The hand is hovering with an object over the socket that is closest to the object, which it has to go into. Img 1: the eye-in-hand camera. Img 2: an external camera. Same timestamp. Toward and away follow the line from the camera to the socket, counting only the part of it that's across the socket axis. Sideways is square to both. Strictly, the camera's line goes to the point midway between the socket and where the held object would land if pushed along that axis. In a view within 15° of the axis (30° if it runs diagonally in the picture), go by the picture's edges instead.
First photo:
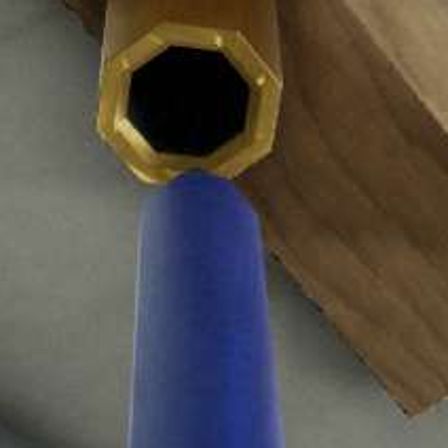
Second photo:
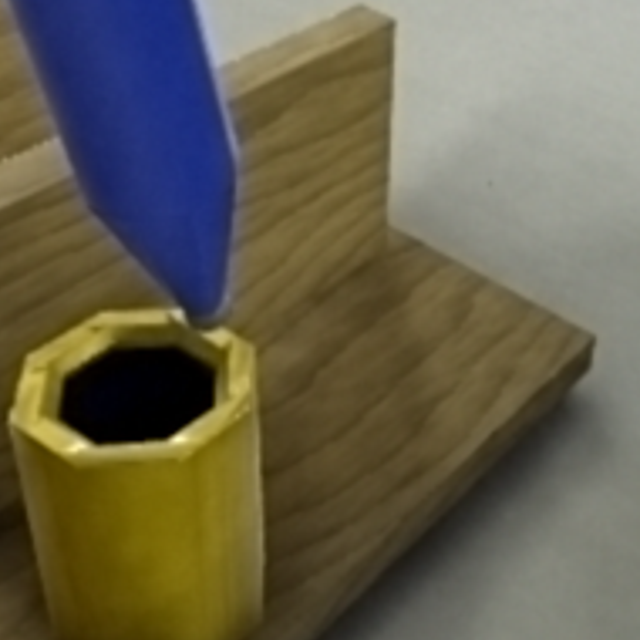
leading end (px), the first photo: (196, 181)
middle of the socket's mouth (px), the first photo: (188, 107)
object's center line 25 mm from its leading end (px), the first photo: (198, 267)
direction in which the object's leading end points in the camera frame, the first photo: [0.01, -0.16, 0.99]
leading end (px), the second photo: (212, 326)
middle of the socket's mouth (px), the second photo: (138, 381)
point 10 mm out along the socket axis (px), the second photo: (126, 283)
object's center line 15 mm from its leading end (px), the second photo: (163, 174)
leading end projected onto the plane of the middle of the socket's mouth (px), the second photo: (214, 364)
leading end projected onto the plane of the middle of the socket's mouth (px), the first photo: (196, 161)
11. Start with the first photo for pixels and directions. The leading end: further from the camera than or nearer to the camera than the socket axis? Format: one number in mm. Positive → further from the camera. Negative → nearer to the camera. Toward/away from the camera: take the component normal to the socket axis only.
6
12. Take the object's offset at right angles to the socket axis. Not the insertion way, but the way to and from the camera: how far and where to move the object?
6 mm closer to the camera
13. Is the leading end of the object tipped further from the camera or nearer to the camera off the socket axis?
further
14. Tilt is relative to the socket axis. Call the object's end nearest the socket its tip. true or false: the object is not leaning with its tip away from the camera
false
